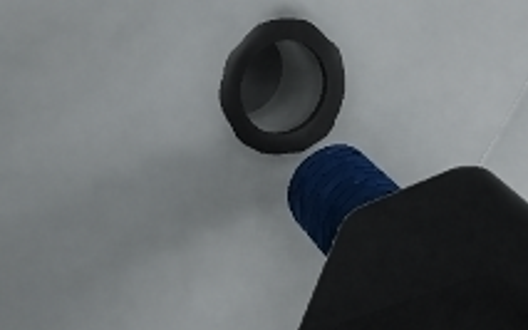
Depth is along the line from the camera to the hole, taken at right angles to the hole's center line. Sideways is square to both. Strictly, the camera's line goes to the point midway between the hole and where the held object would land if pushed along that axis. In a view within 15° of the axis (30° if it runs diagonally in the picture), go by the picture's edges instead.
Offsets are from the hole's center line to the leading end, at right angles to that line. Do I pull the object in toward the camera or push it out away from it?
Pull it in toward the camera, 4 mm.
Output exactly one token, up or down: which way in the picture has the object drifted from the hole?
down
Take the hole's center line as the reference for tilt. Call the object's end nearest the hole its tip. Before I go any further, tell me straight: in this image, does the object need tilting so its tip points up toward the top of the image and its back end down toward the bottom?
No
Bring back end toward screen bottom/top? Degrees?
Toward screen top, 8°
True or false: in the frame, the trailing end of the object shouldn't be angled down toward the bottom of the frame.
True
